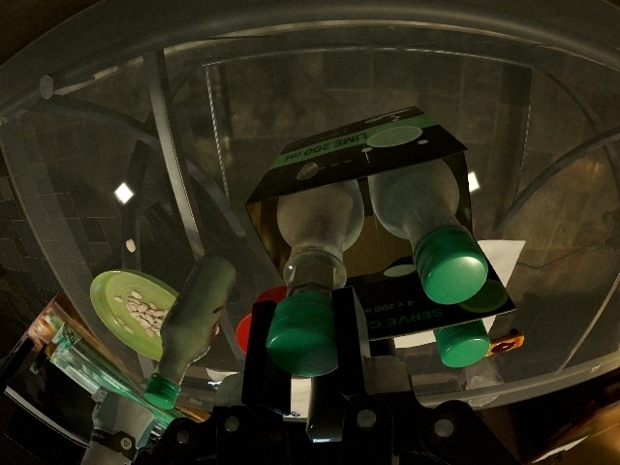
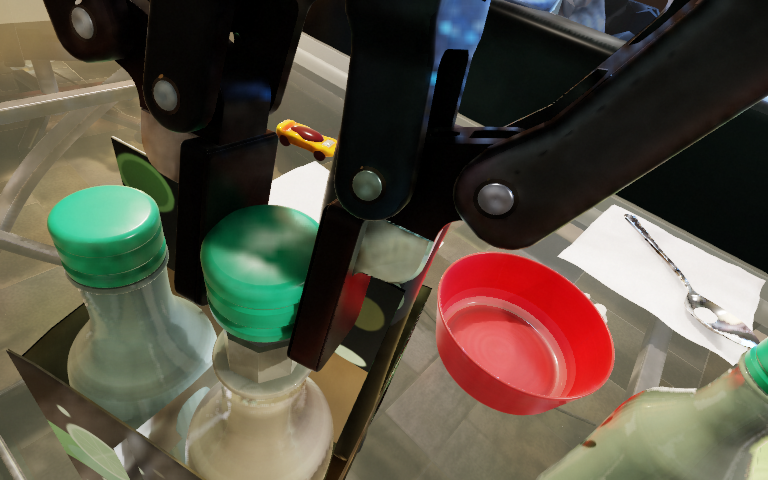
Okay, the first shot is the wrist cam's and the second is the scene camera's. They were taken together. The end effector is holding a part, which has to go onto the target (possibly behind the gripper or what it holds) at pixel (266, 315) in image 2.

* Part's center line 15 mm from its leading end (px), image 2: (268, 248)
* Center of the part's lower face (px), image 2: (269, 293)
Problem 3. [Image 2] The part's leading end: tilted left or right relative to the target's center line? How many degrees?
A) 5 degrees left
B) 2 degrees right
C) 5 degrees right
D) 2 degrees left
B
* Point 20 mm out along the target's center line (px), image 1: (308, 345)
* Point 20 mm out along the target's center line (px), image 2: (268, 256)
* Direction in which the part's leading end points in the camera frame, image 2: [-0.17, 0.69, 0.70]
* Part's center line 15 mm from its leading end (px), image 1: (305, 352)
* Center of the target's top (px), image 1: (312, 302)
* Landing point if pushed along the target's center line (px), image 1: (311, 302)
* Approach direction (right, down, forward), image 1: [0.07, -0.53, 0.85]
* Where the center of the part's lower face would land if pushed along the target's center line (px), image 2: (268, 316)
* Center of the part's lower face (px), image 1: (309, 319)
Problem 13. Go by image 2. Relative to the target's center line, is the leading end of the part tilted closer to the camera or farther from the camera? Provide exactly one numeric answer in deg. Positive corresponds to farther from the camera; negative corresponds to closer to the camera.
+3
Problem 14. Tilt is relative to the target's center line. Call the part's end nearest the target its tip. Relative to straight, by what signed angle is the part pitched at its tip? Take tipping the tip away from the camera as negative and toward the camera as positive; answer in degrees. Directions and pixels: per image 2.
-3°
